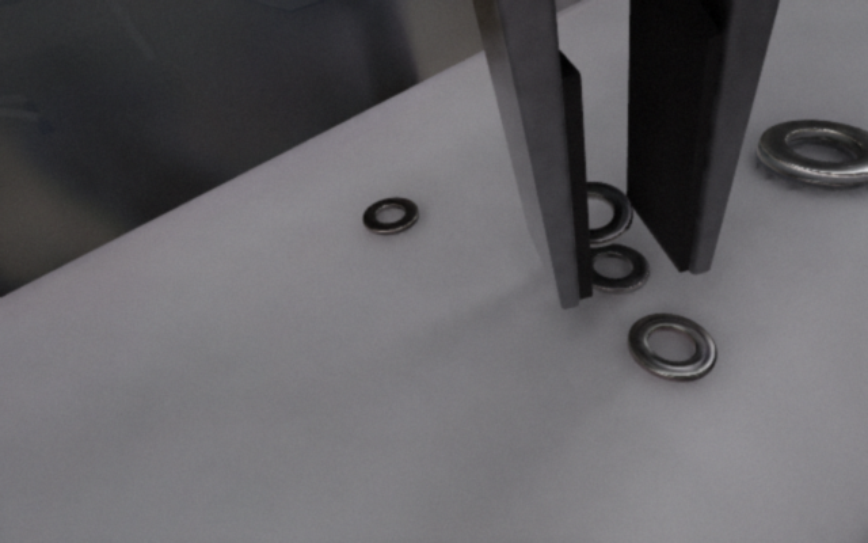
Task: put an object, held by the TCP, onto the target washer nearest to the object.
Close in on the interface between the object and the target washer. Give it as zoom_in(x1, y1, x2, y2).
zoom_in(410, 120, 640, 350)
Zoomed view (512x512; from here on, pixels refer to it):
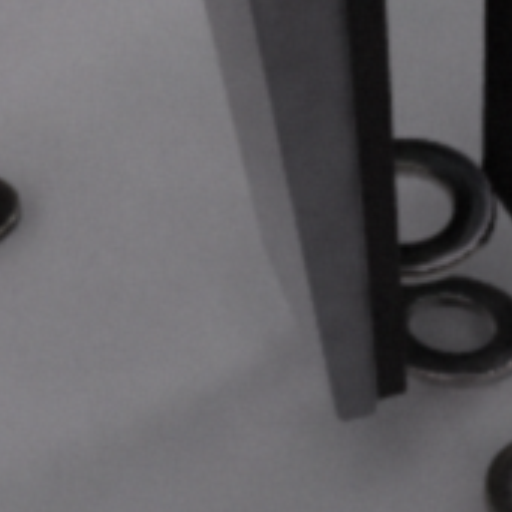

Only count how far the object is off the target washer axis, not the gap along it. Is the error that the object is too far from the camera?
No

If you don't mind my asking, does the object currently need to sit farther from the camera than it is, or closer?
farther

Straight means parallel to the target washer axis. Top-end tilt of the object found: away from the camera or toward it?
The top end is tilted 17.7° toward the camera.

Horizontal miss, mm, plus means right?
-7 mm

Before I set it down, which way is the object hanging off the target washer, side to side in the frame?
Left
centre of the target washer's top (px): [451, 323]
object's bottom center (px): [404, 213]
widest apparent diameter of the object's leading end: 177 px
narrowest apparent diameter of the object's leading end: 138 px
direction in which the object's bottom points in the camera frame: [0.22, 0.49, 0.85]
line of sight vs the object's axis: 35.5°
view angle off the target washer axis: 48.0°
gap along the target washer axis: 18 mm
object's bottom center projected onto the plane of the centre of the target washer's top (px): [389, 329]
